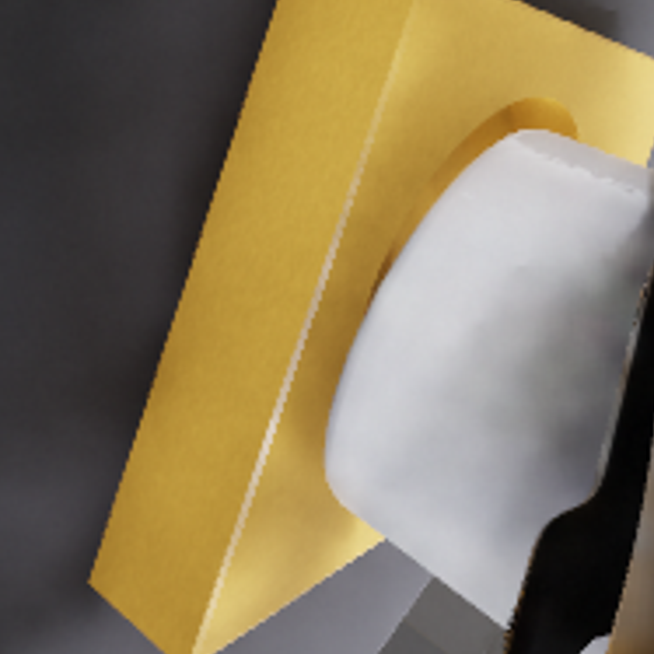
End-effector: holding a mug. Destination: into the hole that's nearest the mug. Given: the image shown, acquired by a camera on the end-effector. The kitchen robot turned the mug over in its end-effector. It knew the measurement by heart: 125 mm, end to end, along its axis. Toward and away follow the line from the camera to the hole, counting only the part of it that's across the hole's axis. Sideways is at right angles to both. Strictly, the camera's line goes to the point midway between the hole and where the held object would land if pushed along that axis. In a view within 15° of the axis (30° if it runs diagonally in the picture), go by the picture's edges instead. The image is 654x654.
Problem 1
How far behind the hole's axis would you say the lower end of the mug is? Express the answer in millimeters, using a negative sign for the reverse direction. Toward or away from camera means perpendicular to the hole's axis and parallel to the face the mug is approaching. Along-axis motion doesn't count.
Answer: -19.3
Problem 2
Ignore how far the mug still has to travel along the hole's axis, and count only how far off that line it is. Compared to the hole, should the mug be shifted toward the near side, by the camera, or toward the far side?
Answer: Toward the far side, 19.3 mm.
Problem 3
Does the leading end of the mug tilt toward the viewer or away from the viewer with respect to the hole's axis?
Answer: Toward
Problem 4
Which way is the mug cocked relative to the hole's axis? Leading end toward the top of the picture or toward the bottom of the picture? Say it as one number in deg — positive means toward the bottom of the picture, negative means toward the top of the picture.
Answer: -0.3
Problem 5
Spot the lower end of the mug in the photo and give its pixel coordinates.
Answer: (452, 304)
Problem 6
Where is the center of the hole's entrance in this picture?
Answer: (486, 267)
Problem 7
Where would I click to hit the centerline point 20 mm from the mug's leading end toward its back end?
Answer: (551, 357)
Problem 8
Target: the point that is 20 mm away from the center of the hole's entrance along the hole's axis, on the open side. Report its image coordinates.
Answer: (570, 310)
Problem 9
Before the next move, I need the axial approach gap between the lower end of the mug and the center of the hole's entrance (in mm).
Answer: 6.2
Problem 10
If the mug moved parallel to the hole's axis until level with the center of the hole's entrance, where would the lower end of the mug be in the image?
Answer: (425, 289)
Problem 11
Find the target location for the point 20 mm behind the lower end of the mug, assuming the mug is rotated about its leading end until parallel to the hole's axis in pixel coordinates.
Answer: (548, 356)
